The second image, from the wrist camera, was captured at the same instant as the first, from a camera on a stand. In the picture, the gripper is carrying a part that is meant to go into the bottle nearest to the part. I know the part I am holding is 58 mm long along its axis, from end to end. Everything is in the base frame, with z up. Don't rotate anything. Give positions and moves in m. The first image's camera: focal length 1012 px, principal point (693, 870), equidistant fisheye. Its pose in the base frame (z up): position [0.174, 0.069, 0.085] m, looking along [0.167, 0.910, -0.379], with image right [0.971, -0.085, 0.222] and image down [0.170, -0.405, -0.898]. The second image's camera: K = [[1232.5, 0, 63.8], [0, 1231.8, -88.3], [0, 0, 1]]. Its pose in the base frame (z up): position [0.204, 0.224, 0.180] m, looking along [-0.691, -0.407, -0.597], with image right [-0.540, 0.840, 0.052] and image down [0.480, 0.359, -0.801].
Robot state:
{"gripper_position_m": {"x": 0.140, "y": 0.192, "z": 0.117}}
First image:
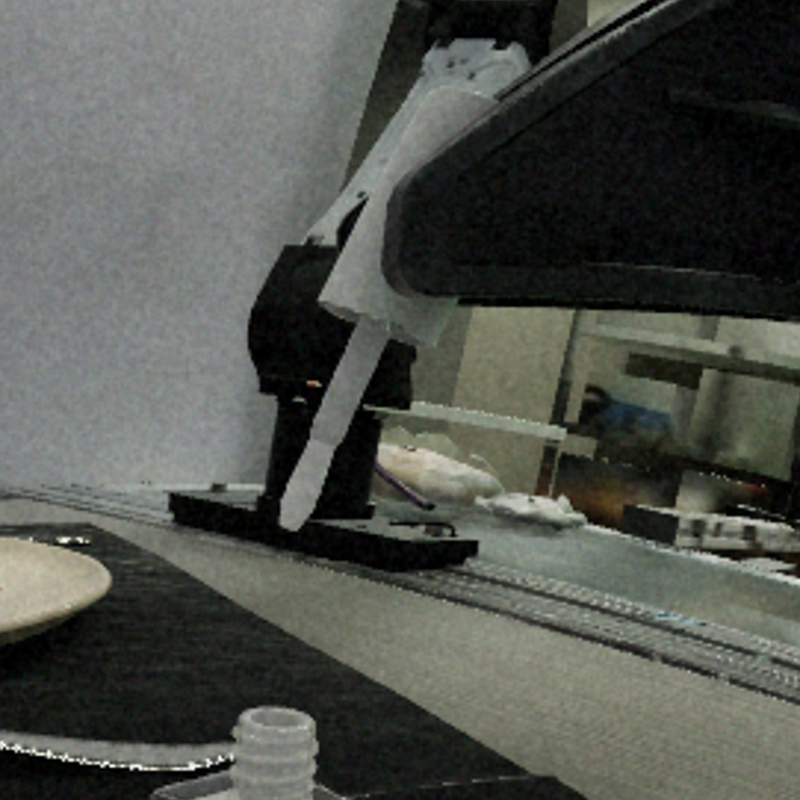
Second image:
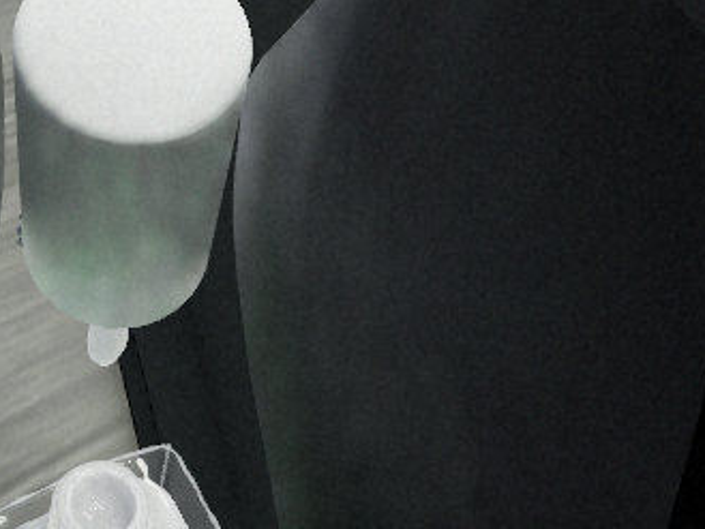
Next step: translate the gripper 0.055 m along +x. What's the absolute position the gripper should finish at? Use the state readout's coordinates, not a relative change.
{"x": 0.195, "y": 0.192, "z": 0.117}
